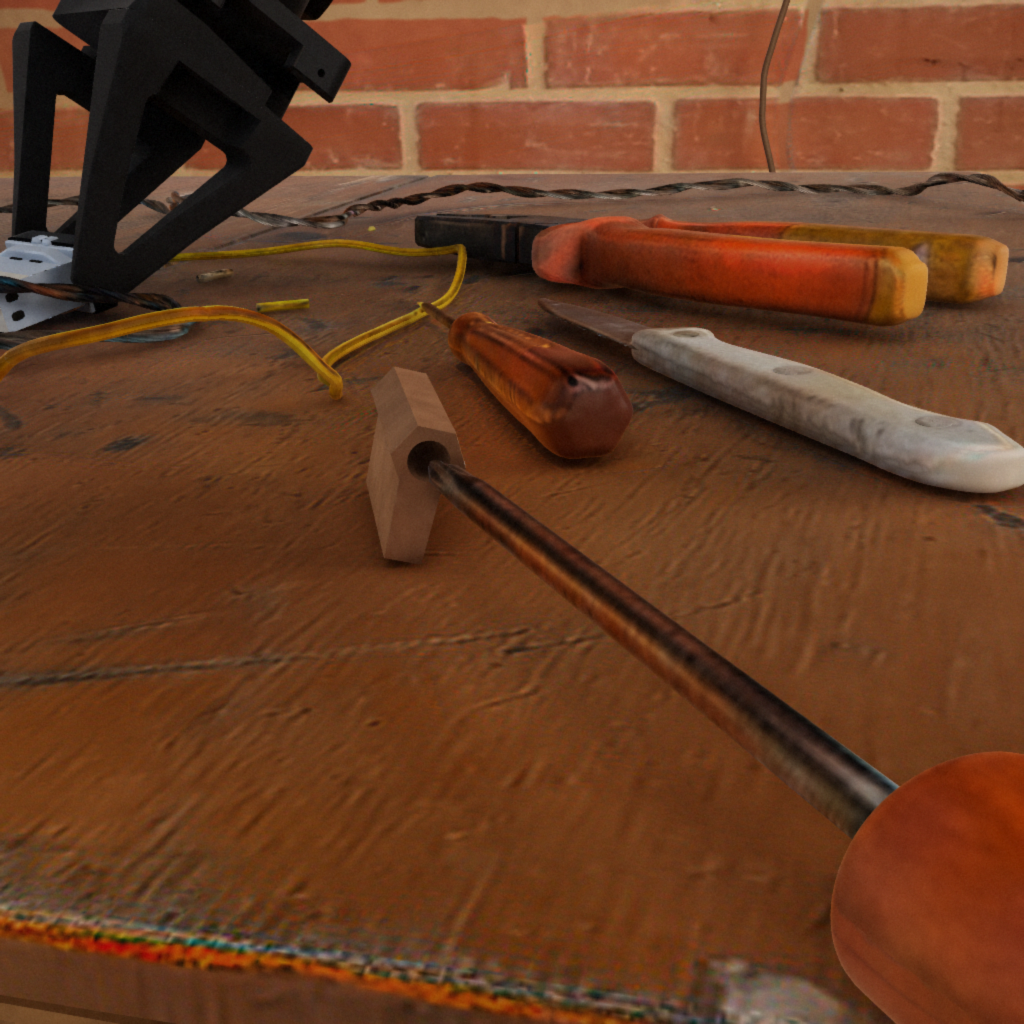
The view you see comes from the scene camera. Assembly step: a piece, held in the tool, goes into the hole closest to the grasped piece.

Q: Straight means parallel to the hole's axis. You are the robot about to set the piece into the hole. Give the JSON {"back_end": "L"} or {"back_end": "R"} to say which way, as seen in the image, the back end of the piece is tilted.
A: {"back_end": "R"}
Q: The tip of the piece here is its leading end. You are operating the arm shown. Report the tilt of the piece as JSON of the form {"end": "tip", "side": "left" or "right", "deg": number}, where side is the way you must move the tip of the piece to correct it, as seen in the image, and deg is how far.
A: {"end": "tip", "side": "right", "deg": 12}
